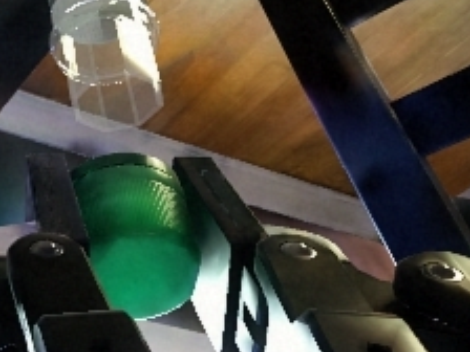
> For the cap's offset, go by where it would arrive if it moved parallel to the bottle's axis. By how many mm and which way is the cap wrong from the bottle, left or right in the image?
3.6 mm left

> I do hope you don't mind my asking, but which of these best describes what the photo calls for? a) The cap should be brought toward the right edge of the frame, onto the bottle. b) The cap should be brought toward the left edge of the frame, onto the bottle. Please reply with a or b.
a

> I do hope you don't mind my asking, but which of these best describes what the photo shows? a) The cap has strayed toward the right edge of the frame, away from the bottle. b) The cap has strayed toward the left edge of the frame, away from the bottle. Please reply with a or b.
b

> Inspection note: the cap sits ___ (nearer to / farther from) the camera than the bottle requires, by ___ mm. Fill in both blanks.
Farther from, 2.5 mm

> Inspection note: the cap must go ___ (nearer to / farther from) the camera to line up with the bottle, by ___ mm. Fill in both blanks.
Nearer to, 2.5 mm

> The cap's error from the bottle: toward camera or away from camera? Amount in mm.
Away from camera, 2.5 mm.

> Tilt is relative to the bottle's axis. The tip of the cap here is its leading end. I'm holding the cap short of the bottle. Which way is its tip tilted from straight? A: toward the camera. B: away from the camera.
B

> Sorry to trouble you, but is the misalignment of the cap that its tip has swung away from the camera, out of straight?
Yes
